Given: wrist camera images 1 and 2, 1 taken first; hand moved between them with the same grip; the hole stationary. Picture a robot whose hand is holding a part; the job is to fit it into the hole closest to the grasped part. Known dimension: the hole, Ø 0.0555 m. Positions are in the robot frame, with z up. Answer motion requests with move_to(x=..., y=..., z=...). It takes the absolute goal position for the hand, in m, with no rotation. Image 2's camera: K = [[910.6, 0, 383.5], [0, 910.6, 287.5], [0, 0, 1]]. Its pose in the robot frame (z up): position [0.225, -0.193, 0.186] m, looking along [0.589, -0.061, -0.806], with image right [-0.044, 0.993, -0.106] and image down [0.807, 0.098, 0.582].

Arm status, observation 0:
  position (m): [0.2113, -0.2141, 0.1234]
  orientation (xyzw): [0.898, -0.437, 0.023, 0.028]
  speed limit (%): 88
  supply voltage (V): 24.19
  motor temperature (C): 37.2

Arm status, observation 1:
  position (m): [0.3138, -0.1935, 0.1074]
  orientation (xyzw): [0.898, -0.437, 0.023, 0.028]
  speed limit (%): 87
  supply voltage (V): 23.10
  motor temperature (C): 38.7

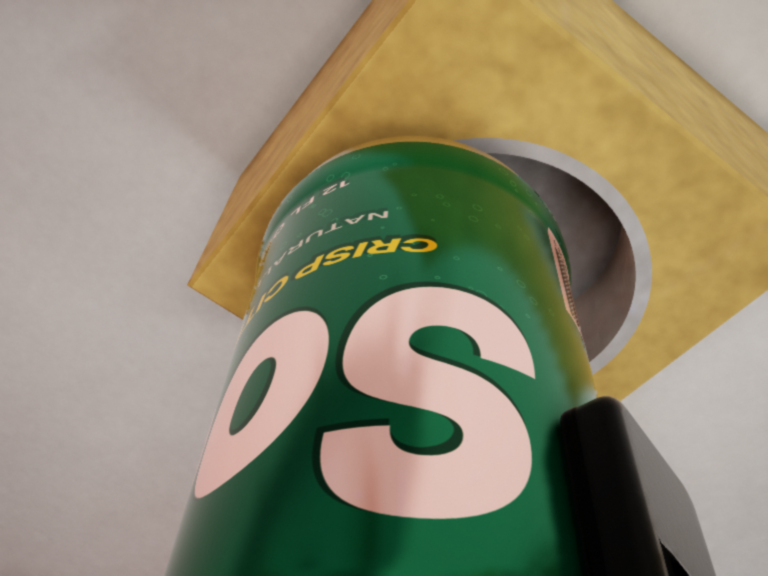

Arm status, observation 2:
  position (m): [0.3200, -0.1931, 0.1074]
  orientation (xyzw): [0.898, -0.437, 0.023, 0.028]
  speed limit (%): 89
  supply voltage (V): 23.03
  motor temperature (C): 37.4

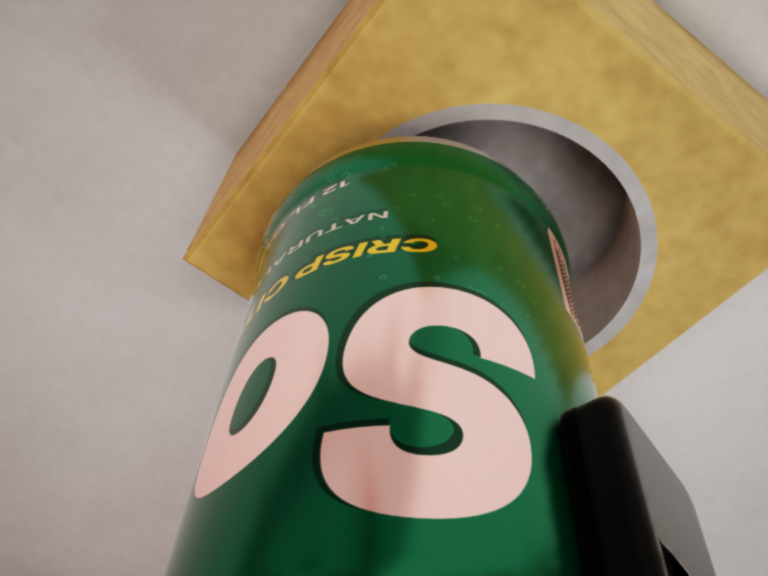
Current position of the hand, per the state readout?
[0.3200, -0.1931, 0.1074]

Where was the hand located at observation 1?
[0.3138, -0.1935, 0.1074]
